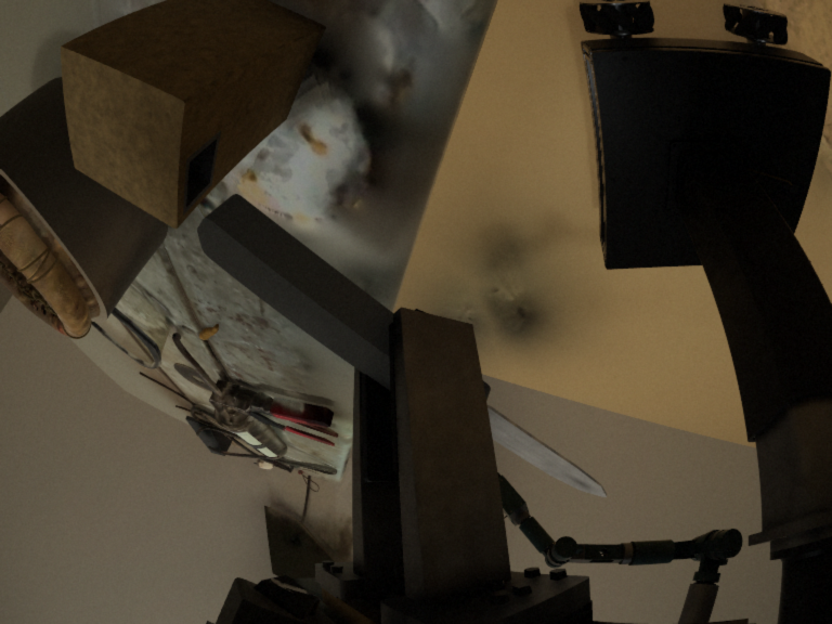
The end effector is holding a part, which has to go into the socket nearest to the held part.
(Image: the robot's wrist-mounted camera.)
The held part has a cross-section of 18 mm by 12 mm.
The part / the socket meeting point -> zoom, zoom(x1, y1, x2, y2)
zoom(90, 20, 410, 340)
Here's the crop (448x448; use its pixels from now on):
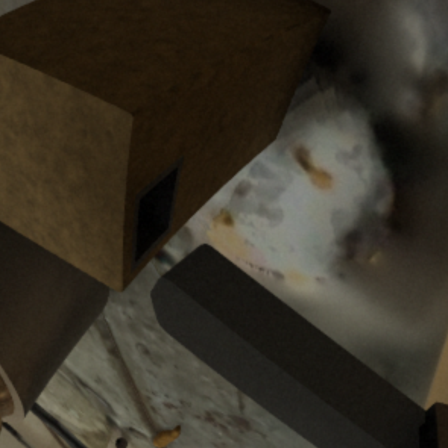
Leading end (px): [170, 276]
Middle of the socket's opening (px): [155, 215]
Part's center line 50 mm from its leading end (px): [358, 421]
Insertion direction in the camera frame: [-0.83, -0.46, -0.30]
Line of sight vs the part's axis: 67 deg
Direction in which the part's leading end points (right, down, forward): [-0.78, -0.59, -0.20]
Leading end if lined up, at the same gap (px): [194, 236]
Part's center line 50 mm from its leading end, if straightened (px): [375, 390]
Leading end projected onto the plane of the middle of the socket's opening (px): [131, 254]

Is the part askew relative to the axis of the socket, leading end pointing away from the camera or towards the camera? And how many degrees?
Away, 6 deg

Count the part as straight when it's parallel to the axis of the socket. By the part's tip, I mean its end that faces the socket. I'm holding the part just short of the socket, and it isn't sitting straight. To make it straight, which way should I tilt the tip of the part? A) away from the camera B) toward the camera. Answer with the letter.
B

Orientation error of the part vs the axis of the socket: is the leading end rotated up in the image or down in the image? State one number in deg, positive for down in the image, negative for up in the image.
-8

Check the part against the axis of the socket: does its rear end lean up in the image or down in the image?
Down

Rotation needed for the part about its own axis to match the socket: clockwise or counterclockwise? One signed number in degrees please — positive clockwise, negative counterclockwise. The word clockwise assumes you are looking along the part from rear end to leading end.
+1

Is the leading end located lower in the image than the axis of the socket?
Yes

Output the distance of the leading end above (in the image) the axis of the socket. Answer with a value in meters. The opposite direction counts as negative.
-0.010

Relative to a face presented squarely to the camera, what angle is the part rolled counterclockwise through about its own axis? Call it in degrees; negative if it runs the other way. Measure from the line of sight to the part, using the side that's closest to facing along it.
-31
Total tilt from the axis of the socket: 10 deg
